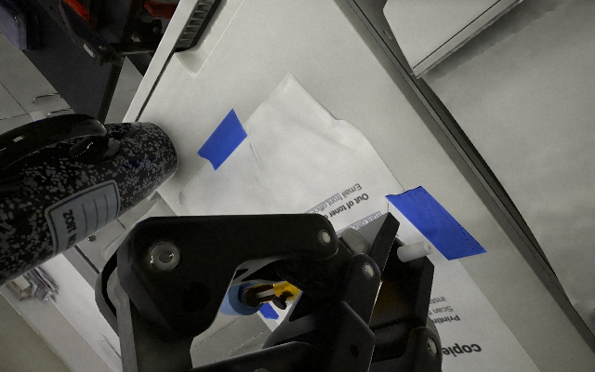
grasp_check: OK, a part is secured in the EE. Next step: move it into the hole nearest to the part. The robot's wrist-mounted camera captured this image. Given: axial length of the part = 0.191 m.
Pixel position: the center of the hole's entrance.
[247, 293]

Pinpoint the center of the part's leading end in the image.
[249, 297]

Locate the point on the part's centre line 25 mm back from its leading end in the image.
[260, 294]

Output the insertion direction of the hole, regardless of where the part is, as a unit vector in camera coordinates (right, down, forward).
[-0.48, 0.34, 0.81]

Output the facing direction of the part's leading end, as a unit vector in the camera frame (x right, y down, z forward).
[-0.49, 0.39, 0.78]

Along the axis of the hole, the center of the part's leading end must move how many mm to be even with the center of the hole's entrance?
Can't tell exactly at this size: about 0 to 10 mm. A closer look would settle it.

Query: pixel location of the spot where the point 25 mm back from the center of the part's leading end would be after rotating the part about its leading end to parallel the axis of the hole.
[260, 296]

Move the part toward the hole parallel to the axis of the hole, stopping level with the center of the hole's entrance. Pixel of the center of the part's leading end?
[248, 297]

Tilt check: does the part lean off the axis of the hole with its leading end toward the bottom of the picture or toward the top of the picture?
Down

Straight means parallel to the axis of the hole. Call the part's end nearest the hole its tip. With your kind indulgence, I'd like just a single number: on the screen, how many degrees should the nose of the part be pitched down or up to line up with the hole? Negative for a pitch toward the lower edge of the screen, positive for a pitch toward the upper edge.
+3°

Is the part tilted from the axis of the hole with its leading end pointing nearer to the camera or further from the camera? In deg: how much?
1° nearer

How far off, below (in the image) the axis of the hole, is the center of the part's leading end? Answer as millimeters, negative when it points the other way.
3.6

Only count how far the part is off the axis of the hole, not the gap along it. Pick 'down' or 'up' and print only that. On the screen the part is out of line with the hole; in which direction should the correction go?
up
